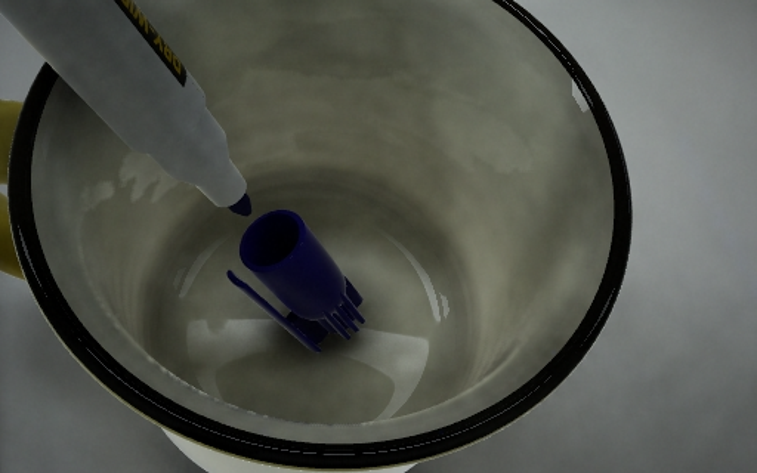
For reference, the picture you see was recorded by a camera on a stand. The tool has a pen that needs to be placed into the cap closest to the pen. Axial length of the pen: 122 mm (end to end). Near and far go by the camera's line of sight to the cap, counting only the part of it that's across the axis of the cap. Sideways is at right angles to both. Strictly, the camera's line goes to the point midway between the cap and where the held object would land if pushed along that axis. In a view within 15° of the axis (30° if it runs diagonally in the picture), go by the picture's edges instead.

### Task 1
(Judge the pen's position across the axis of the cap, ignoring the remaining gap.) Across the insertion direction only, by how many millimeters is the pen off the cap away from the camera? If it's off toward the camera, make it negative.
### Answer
-2.3 mm
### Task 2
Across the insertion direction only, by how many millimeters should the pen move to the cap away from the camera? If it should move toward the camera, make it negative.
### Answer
+2.3 mm
